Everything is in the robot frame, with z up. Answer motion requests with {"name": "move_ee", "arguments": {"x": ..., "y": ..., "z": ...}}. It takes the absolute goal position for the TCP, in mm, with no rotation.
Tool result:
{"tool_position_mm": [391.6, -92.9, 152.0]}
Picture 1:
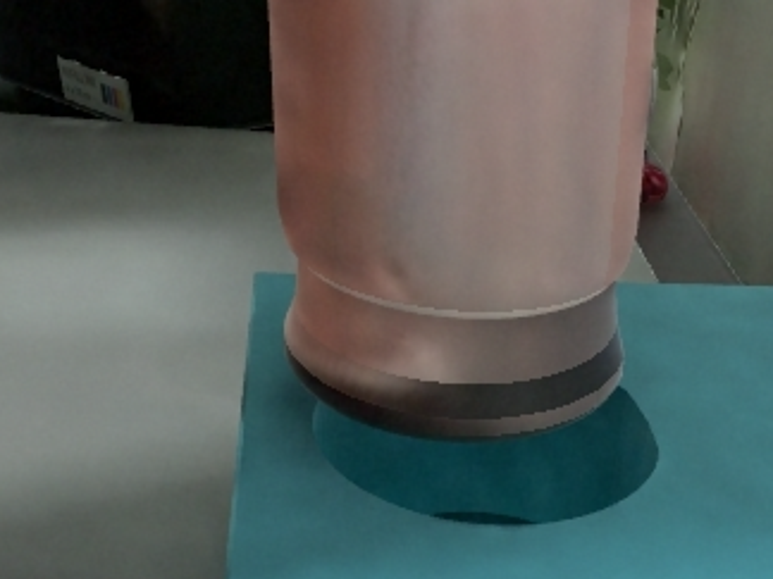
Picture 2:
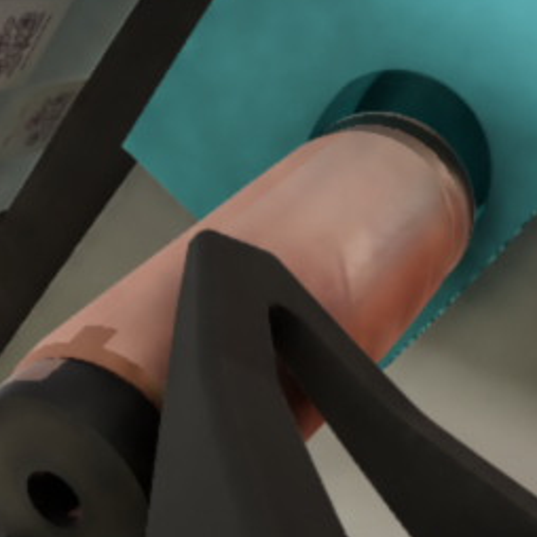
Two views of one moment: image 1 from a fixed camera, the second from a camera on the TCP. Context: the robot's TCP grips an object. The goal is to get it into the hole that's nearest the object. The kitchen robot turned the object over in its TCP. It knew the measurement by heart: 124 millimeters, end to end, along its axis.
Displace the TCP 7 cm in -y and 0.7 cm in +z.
{"name": "move_ee", "arguments": {"x": 391.6, "y": -162.9, "z": 159.0}}
